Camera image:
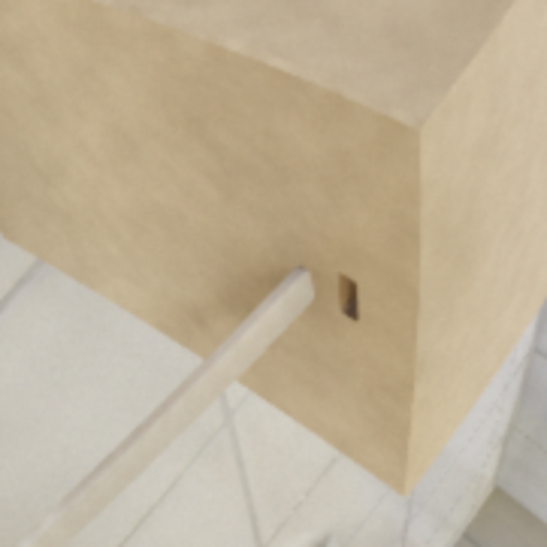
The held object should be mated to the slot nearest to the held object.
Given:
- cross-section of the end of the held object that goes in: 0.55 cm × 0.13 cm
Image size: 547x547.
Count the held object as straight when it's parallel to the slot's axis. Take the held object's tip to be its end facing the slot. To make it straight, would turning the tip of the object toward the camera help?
No
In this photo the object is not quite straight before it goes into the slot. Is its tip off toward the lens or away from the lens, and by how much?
Toward the lens, 7°
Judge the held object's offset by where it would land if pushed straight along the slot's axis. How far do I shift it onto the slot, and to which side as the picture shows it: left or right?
4 mm to the right
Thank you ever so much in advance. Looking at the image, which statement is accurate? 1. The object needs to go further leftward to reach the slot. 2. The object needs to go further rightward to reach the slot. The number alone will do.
2
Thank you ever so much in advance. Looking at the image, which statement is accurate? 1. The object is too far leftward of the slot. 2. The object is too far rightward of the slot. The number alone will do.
1
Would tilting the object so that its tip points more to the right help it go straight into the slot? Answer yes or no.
no
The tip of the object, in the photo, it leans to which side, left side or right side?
right
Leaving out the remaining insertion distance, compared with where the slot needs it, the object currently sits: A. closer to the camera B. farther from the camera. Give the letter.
B
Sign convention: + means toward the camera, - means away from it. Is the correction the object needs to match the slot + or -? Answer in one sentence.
The correction is +.
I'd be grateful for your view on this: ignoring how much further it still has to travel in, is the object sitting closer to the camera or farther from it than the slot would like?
farther
